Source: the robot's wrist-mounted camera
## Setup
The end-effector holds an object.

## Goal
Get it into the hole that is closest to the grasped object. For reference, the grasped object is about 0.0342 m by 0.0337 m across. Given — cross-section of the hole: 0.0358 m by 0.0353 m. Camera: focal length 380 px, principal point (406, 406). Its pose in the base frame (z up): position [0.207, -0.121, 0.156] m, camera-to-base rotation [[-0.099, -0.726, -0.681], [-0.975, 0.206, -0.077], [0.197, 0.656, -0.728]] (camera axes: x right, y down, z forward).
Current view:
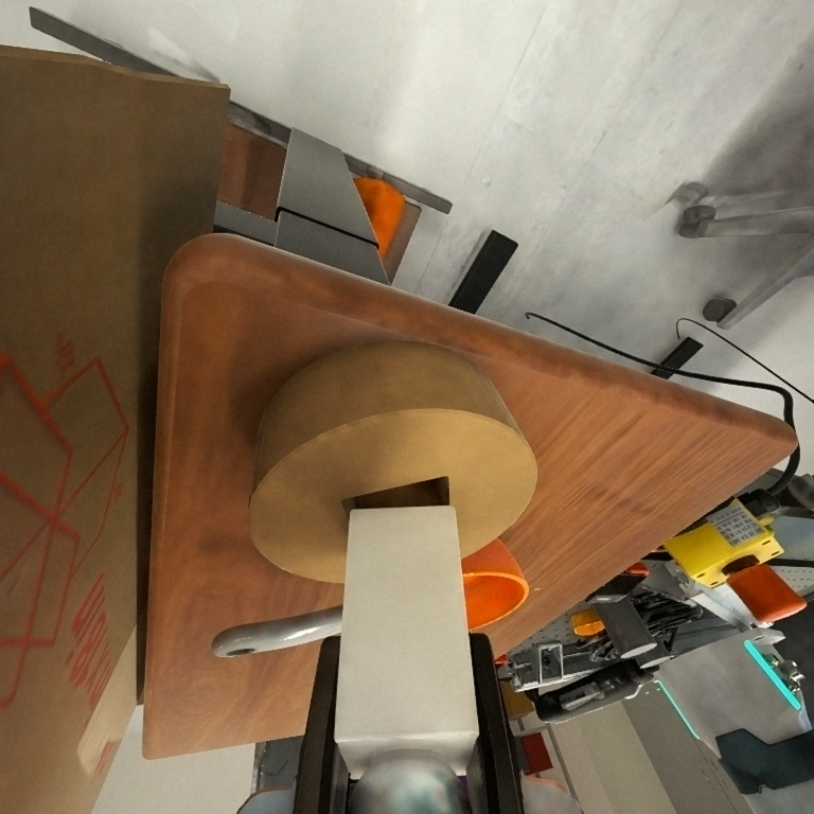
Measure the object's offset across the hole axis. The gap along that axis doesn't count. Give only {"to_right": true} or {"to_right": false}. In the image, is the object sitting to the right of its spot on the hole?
{"to_right": false}
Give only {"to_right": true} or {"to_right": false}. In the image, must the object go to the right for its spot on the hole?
{"to_right": true}
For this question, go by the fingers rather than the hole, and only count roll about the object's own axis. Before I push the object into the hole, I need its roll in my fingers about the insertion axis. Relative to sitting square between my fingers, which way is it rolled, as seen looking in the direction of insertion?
Counterclockwise
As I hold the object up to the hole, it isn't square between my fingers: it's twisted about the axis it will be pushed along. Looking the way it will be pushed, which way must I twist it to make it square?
Clockwise
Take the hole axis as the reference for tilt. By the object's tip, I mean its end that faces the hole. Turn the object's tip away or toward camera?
toward
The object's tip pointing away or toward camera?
away
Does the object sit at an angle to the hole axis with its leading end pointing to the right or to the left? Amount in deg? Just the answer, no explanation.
9 degrees right
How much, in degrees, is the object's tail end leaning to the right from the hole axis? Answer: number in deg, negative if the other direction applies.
-9
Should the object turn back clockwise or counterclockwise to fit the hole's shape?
counterclockwise
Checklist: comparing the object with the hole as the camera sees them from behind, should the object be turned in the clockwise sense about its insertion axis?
No
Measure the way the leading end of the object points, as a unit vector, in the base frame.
[-0.15, -0.16, -0.98]
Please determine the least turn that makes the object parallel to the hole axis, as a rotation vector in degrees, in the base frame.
[9, -9, 0]
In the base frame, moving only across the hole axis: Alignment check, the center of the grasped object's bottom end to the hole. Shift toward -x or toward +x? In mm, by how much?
3.9 mm +x
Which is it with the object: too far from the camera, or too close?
Too far from the camera, 3.9 mm.
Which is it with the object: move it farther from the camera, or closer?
Move it closer to the camera, 3.9 mm.
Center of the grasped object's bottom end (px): (404, 539)
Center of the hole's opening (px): (401, 517)
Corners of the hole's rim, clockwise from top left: (340, 499), (448, 475), (451, 531), (360, 552)
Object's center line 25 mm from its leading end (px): (405, 612)
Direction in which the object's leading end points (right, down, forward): [-0.02, -0.56, 0.83]
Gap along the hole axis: 6.4 mm
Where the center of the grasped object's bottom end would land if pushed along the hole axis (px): (400, 523)
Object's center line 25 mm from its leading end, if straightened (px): (420, 616)
